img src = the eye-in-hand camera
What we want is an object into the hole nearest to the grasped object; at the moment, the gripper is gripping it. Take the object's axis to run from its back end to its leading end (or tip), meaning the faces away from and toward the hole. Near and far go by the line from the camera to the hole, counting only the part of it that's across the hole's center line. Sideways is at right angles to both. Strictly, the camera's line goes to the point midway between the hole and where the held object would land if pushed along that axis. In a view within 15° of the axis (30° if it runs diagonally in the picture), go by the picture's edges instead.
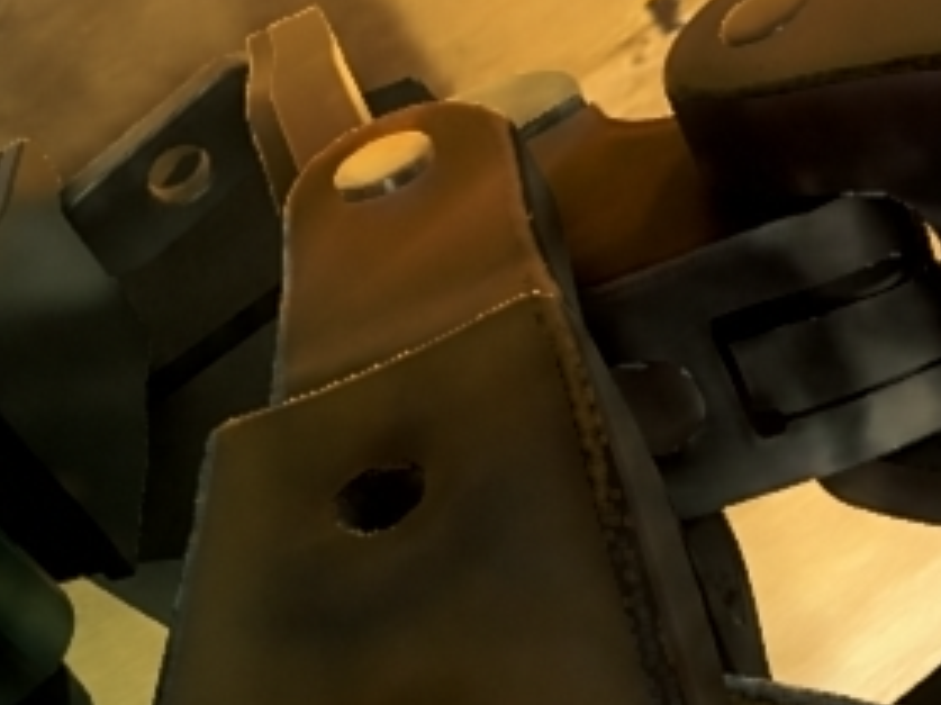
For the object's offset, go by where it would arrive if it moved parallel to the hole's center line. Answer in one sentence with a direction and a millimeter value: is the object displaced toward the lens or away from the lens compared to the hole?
It is displaced 4 mm away from the lens.

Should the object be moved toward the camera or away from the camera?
toward the camera

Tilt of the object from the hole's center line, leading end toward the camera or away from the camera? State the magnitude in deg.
1° toward

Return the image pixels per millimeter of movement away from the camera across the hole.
7.4

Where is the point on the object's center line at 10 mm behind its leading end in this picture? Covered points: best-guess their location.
(139, 130)

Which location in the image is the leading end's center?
(209, 201)

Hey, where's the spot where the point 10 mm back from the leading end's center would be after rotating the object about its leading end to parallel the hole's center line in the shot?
(140, 131)

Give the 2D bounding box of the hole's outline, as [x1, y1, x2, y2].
[146, 219, 376, 404]

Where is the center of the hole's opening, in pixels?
(259, 313)

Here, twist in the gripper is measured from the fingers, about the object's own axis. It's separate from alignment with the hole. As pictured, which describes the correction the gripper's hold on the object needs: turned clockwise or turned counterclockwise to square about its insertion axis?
It needs to be turned clockwise.

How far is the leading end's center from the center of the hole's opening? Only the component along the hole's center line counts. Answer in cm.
1.0 cm

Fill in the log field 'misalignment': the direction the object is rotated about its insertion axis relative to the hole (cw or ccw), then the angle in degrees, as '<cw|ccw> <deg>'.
ccw 5

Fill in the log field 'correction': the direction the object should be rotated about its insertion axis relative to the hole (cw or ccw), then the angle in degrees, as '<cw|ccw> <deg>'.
cw 5

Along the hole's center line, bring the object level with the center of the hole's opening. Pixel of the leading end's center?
(270, 263)
